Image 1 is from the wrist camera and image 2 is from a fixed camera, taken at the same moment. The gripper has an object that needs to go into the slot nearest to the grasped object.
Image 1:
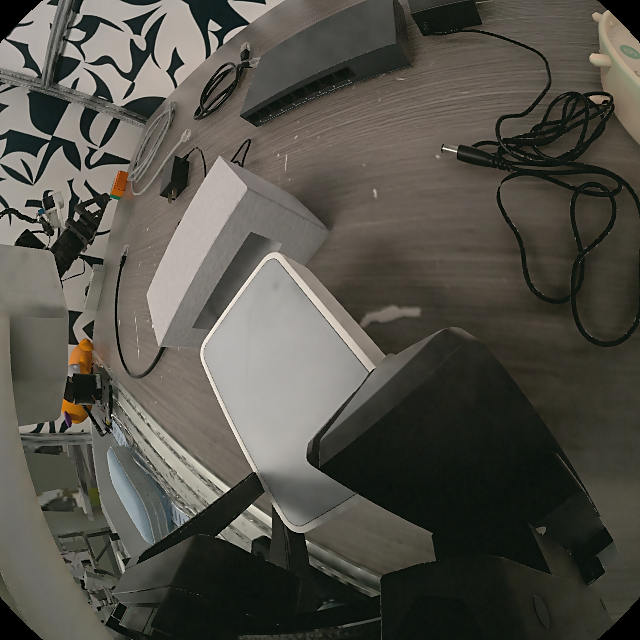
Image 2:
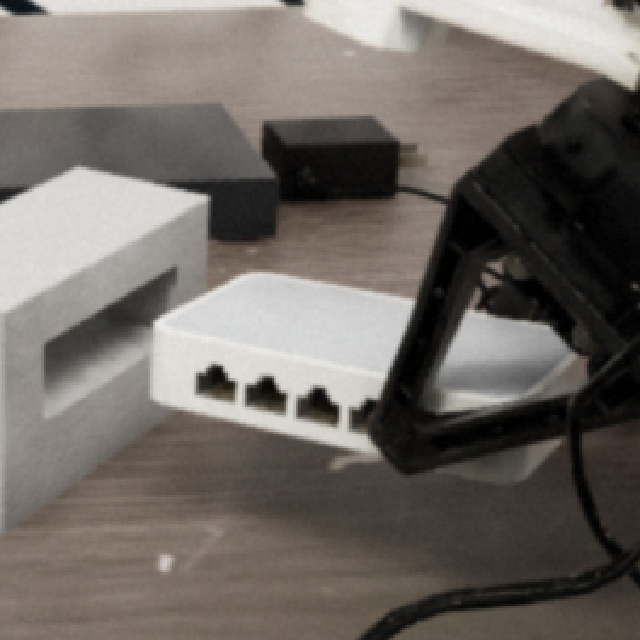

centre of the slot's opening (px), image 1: (234, 287)
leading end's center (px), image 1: (246, 306)
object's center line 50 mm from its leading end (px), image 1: (294, 385)
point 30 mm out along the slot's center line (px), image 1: (254, 324)
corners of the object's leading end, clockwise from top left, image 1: (268, 250), (297, 266), (230, 351), (199, 346)
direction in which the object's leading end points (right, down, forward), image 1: [-0.53, -0.67, 0.52]
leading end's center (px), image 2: (198, 331)
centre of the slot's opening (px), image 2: (113, 340)
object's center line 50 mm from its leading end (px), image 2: (365, 366)
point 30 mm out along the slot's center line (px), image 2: (203, 366)
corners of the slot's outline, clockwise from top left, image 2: (43, 343), (177, 264), (174, 337), (43, 423)
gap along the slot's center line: 2.44 cm
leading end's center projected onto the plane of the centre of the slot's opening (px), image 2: (125, 311)
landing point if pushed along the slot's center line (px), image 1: (230, 276)
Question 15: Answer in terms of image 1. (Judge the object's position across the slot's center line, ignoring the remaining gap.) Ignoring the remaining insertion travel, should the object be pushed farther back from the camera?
Yes.
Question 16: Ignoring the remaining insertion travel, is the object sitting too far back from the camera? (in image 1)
No.
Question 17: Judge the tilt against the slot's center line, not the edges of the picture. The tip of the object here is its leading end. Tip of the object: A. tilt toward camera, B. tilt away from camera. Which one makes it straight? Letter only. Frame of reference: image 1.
A
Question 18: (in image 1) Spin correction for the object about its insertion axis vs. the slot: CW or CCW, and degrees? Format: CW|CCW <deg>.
CCW 5.9
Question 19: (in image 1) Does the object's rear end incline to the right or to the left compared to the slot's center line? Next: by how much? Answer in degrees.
right, 1.3°
